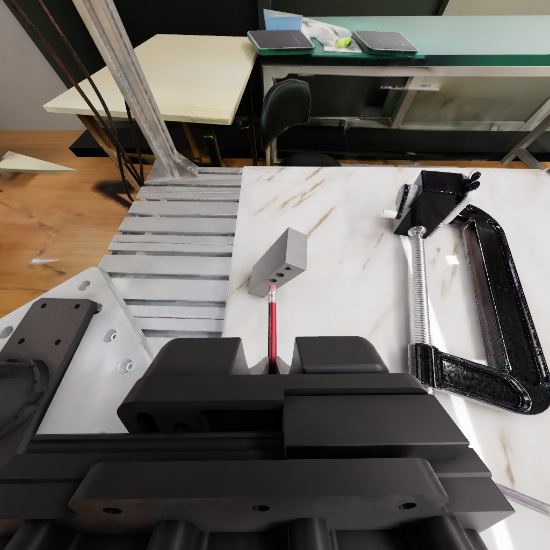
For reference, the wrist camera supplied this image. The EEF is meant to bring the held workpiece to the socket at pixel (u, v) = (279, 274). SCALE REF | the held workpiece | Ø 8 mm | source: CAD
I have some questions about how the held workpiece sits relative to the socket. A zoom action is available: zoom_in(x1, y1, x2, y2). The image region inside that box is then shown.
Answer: zoom_in(230, 260, 330, 360)
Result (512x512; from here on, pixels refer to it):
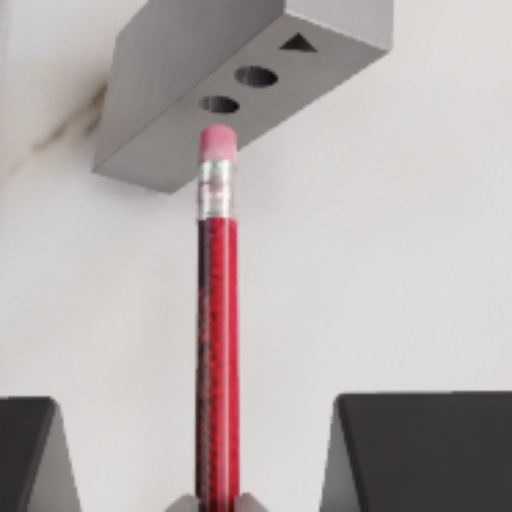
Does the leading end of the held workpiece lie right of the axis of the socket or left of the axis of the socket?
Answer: Left
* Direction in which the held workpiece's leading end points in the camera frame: [-0.01, -0.86, 0.50]
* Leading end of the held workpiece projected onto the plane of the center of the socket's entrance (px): (223, 83)
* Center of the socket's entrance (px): (255, 77)
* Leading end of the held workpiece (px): (217, 131)
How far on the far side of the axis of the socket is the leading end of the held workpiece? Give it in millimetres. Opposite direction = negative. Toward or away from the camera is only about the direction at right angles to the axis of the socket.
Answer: 4.1
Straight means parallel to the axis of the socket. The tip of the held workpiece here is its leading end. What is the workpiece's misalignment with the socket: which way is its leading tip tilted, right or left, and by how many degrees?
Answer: Left, 6.2 degrees
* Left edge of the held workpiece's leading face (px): (199, 131)
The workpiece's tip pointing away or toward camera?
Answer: away
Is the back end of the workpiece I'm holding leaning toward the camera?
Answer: Yes.
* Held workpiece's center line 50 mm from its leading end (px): (217, 394)
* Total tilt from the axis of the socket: 6.8°
